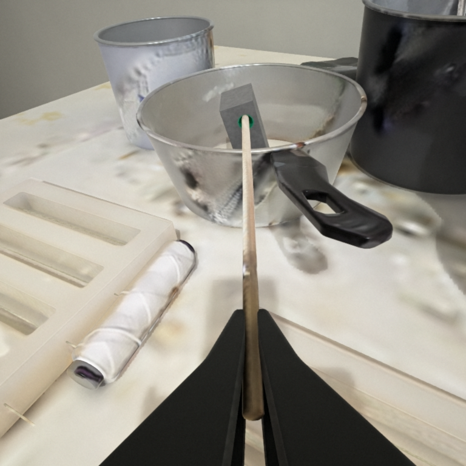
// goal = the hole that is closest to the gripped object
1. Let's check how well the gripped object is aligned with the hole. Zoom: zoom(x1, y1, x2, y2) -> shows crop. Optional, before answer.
zoom(200, 40, 300, 140)
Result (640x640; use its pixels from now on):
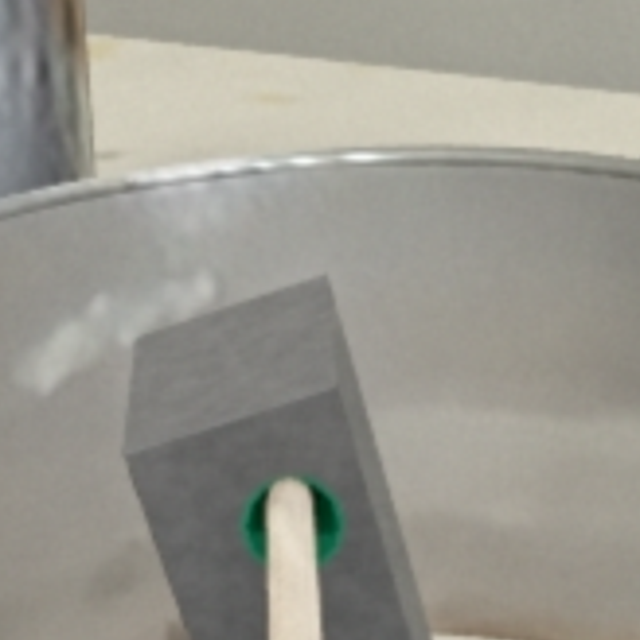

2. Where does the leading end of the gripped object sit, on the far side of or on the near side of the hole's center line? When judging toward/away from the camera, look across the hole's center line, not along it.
Near side

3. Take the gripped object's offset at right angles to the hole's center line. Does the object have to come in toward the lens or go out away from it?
out

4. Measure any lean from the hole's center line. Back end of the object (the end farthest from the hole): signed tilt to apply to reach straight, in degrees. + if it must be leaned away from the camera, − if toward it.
5°

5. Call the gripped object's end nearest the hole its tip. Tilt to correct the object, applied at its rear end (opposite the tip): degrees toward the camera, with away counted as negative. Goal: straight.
-5°
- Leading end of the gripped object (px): x=289, y=498
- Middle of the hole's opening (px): x=293, y=525
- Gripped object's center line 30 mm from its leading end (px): x=291, y=583
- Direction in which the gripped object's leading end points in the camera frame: [0.02, -0.57, 0.82]
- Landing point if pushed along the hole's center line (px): x=289, y=493
